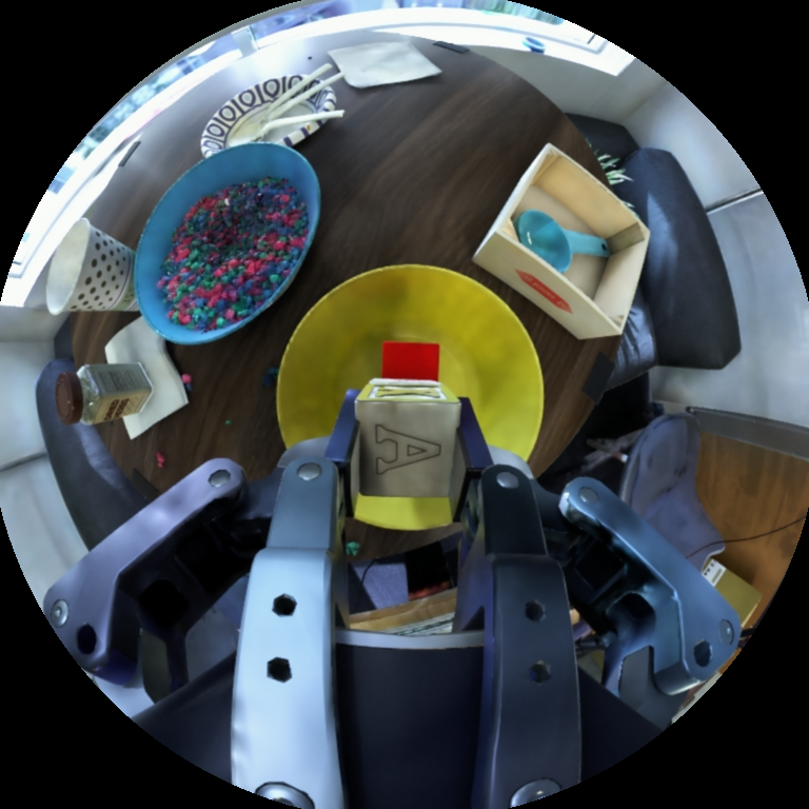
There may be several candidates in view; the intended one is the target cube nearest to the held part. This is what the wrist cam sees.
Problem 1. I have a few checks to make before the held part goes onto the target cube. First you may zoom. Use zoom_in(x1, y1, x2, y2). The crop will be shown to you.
zoom_in(330, 320, 490, 480)
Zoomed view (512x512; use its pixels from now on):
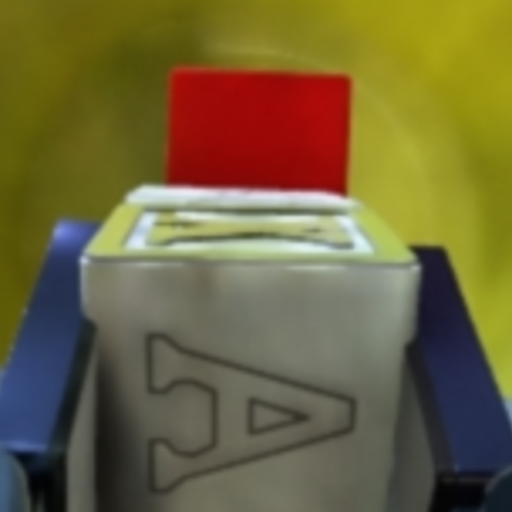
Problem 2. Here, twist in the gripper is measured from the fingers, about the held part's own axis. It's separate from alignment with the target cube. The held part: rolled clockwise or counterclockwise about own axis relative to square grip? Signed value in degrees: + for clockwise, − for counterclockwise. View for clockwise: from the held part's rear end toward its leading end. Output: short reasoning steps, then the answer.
Across its leading end, its midline runs from (122, 326) to (365, 329)
Square in the fingers, that would run from (122, 320) to (365, 335)
So it's rolled about 3° counterclockwise
=> -3
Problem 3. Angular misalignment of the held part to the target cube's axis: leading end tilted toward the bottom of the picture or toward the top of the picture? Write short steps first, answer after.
Leading end at (244, 328)
30 mm back along its center line: (247, 429)
If it were straight, that would be at (263, 393)
The difference has a component of 37.1 px toward the bottom of the picture
At about 10.86 px/mm, that's 37.1 / 10.86 = 3.4 mm
Its rear end leans asin(3.4 / 30) = 7° that way, so its leading end points toward the top of the picture
=> Up
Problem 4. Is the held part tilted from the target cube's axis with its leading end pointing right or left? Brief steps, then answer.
Leading end at (244, 328)
30 mm back along its center line: (247, 429)
If it were straight, that would be at (263, 393)
The difference has a component of 15.7 px left
At about 11.33 px/mm, that's 15.7 / 11.33 = 1.4 mm
Its rear end leans asin(1.4 / 30) = 3° that way, so its leading end points right
=> Right
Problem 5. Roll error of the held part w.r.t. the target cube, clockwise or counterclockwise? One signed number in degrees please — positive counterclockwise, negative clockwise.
+2
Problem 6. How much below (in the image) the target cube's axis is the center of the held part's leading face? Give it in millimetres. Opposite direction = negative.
+0.4
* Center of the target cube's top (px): (241, 316)
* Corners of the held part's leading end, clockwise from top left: (119, 201), (371, 205), (358, 444), (125, 442)
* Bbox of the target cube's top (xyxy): [118, 194, 367, 430]
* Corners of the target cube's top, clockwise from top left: (123, 194), (367, 203), (353, 430), (118, 424)
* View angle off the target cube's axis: 11°
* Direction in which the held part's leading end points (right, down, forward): [-0.01, -0.24, 0.97]
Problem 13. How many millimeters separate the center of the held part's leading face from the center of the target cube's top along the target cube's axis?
Unclear when looking along the axis: roughly 4 to 17 mm. A side view would help.
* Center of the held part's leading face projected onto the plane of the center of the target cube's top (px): (241, 319)
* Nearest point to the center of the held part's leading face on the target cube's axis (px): (244, 325)
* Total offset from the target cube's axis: 0.4 mm
